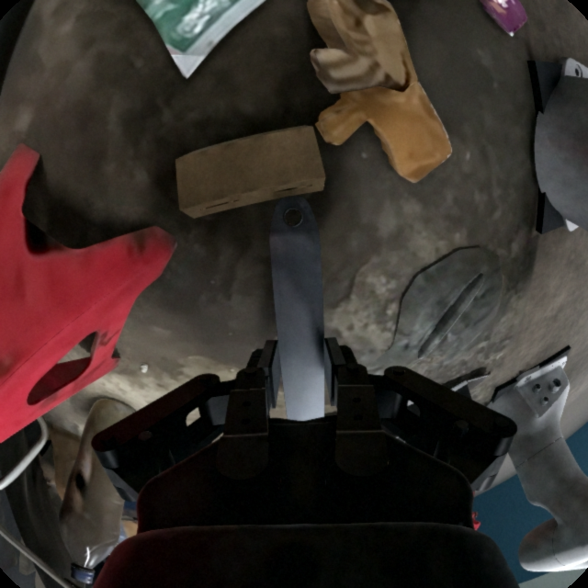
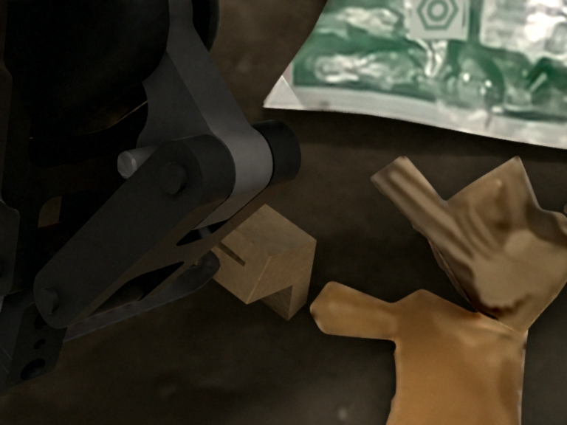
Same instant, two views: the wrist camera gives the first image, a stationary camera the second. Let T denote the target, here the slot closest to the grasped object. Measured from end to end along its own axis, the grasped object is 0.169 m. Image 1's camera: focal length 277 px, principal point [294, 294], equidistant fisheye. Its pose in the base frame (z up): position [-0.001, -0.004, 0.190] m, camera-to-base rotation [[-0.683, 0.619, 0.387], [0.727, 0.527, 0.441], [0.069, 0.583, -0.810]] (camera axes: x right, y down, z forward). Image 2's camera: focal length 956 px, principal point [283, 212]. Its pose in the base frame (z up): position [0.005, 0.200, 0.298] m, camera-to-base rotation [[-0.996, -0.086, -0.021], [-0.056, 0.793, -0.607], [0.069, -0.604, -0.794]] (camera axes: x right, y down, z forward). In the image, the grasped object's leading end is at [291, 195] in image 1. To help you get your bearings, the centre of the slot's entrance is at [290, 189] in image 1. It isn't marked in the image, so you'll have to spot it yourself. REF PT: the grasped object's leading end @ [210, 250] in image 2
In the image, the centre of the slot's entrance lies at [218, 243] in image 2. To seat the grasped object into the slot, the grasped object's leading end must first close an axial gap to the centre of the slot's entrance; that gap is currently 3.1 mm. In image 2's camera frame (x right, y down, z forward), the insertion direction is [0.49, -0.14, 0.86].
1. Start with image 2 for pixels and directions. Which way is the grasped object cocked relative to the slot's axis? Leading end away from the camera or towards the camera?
Towards

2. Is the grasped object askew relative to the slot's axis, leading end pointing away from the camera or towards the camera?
Towards

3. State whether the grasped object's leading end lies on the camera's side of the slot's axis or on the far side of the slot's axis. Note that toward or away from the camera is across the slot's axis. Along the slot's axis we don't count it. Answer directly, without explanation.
Far side

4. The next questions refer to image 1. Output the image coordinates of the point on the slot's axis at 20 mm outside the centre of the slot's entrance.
[297, 226]

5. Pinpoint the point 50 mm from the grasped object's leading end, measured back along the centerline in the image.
[297, 291]

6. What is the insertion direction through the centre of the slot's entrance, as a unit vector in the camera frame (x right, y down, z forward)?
[-0.18, -0.98, -0.02]

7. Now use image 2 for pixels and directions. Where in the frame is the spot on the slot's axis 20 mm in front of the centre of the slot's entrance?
[181, 255]

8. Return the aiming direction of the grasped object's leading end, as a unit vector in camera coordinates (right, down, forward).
[0.64, -0.21, 0.74]

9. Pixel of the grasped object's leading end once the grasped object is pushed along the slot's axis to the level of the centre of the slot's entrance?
[215, 249]

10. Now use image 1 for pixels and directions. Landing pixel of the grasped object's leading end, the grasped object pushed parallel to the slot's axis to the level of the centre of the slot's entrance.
[290, 190]

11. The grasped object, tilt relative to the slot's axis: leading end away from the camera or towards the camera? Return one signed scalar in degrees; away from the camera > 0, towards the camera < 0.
-10

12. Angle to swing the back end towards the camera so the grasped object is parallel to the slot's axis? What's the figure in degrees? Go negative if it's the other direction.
+10
